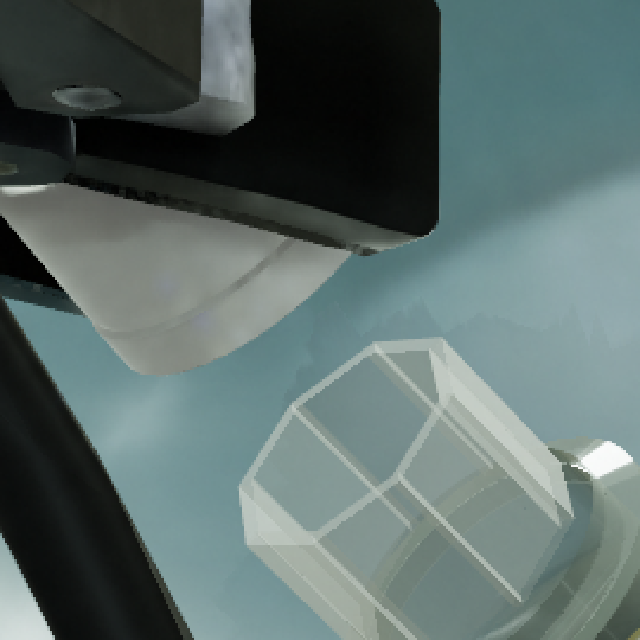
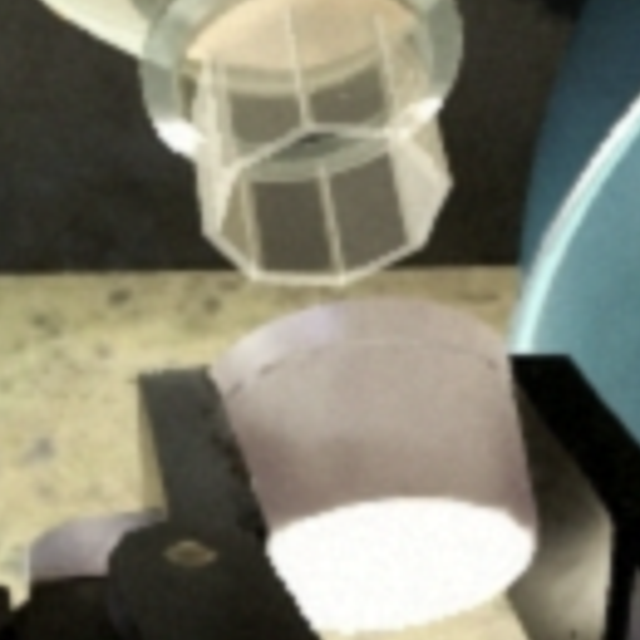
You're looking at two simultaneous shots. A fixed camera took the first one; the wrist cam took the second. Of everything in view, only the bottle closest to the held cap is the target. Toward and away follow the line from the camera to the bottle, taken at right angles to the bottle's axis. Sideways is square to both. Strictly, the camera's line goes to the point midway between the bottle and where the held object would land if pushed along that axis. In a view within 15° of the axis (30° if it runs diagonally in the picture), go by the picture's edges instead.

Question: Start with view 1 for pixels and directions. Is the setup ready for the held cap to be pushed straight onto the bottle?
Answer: Not yet. Tilt the held cap's back end 3° left and 3° toward the camera, pivoting on its leading end. Move the held cap 6.0 mm left and 6.3 mm toward the camera. Then guide it straight on.
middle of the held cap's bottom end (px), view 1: (259, 253)
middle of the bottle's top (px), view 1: (343, 440)
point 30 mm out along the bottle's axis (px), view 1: (113, 205)
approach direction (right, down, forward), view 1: [0.64, 0.64, 0.43]
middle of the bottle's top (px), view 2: (325, 209)
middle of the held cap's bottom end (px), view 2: (352, 385)
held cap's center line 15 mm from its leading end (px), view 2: (373, 522)
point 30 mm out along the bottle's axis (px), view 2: (370, 464)
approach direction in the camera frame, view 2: [-0.03, -0.82, 0.57]
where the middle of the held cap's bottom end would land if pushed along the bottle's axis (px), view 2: (331, 266)
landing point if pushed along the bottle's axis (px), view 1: (370, 367)
